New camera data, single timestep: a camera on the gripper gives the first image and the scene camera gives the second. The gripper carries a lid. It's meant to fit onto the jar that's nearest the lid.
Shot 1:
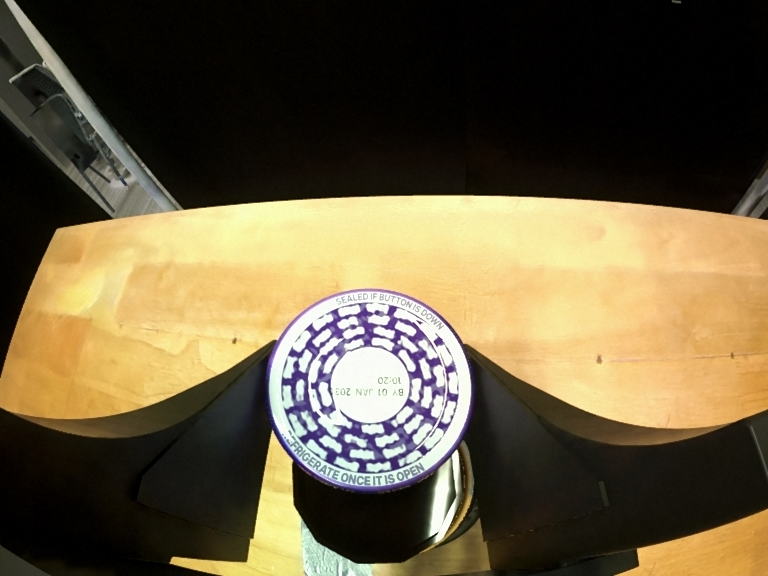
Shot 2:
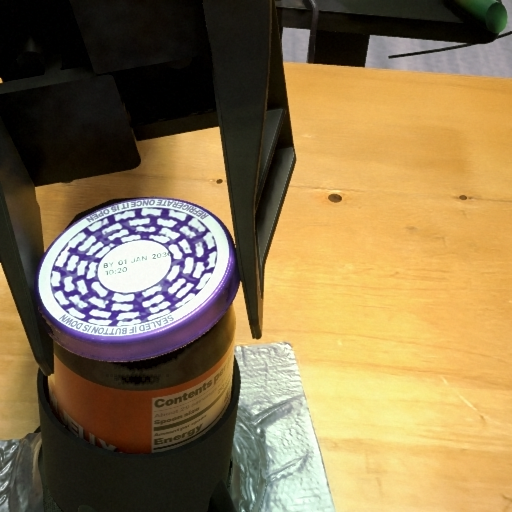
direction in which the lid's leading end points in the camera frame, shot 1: [-0.04, 0.47, 0.88]
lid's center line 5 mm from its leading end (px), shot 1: (370,386)
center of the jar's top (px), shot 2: (141,248)
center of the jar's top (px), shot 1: (373,482)
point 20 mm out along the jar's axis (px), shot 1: (358,485)
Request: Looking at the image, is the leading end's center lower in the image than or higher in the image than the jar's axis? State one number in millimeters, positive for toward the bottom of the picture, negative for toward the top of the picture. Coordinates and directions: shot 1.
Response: -30.3
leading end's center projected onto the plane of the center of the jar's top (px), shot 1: (376,396)
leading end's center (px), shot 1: (369,390)
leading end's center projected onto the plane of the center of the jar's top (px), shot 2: (139,309)
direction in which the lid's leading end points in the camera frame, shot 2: [0.14, 0.72, 0.68]
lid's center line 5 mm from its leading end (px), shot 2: (136,272)
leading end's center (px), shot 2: (139,283)
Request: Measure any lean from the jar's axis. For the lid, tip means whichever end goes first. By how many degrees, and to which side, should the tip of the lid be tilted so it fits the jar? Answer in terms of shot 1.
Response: 13° to the right
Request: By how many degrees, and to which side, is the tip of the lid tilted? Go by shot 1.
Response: 13° to the left
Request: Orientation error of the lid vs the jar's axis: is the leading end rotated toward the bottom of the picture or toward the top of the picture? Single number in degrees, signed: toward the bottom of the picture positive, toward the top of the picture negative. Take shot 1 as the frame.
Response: 1
